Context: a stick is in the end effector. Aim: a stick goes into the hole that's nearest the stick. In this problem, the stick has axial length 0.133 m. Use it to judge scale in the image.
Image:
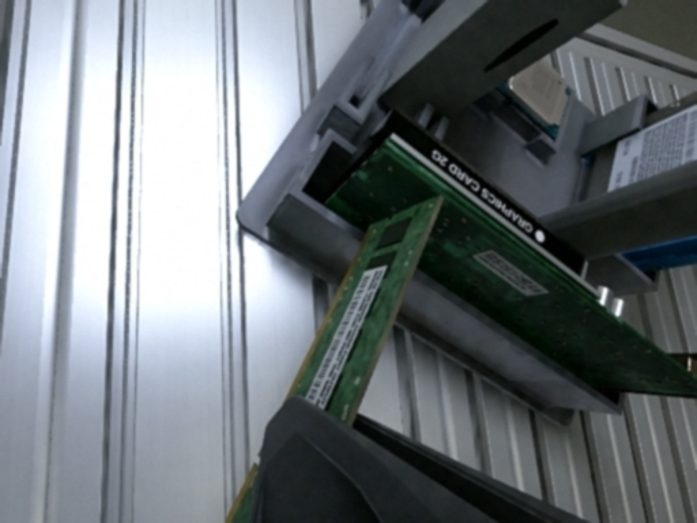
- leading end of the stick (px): (402, 213)
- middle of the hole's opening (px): (516, 47)
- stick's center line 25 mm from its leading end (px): (369, 287)
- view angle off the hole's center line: 33.4 deg
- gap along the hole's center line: 92 mm
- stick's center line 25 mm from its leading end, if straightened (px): (367, 288)
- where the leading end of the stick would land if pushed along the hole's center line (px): (492, 22)
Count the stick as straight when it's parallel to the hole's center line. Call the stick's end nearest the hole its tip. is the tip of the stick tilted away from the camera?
yes
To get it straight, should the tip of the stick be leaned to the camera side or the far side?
Lean it 1.8° to the camera side.
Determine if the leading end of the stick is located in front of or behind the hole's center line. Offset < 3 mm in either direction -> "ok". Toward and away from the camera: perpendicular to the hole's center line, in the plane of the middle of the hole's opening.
in front
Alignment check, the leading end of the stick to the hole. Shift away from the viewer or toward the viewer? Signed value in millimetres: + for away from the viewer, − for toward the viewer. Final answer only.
+6
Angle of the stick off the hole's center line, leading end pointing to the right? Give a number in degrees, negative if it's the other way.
-0.7
